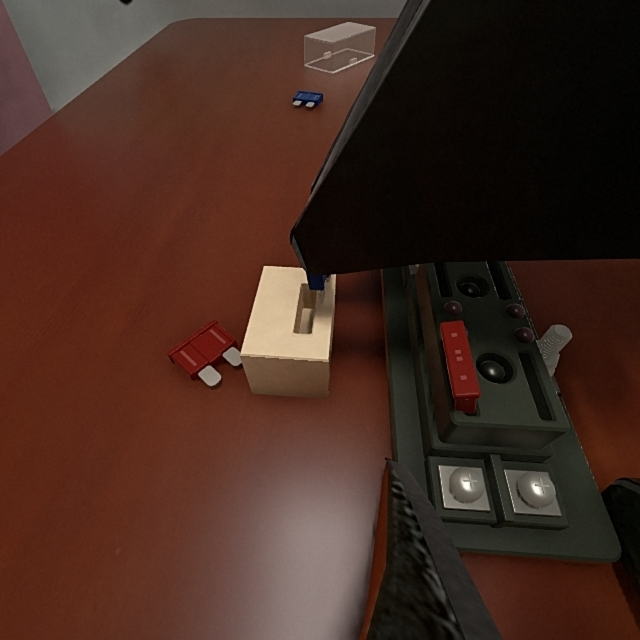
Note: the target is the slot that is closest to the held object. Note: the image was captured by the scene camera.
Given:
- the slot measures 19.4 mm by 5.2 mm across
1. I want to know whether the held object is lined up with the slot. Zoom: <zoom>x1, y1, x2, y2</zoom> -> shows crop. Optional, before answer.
<zoom>270, 220, 410, 360</zoom>
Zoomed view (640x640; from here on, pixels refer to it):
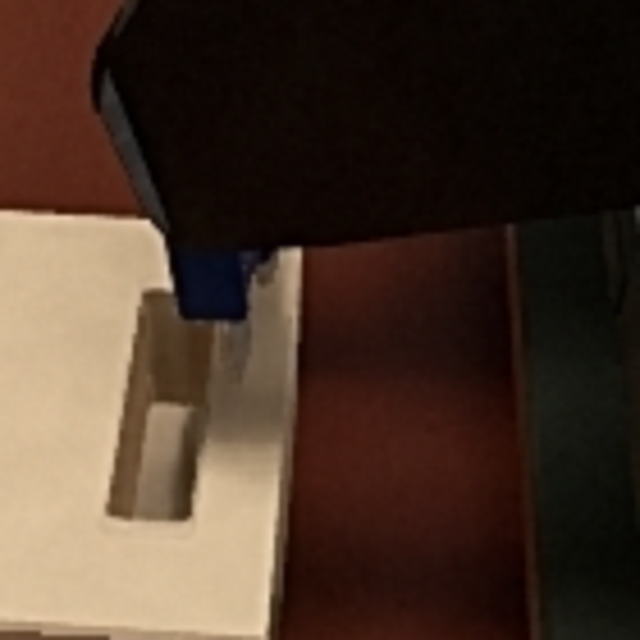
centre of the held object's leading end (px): (255, 319)
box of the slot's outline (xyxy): [104, 288, 218, 523]
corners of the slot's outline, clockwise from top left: (142, 288), (218, 292), (190, 523), (104, 517)
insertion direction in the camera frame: [0.01, 0.63, 0.78]
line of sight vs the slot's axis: 41°
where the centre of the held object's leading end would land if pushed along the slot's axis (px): (255, 343)
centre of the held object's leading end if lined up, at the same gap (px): (163, 375)
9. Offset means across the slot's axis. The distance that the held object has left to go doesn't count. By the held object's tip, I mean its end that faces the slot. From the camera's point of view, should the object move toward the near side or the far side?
Toward the near side.
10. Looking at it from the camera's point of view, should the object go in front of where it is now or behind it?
front
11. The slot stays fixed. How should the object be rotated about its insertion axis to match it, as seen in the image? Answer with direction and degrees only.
counterclockwise 7 degrees
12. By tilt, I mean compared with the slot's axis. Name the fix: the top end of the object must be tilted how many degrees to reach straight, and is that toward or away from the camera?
7 degrees toward the camera
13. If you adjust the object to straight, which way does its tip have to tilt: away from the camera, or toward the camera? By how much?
Away from the camera, 7 degrees
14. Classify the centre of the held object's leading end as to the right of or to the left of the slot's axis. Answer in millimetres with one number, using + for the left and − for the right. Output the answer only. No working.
-5.9
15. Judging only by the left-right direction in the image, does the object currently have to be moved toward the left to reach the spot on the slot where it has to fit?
Yes
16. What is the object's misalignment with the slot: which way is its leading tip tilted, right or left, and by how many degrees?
Right, 6 degrees
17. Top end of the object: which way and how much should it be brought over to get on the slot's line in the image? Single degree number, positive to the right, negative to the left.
6°
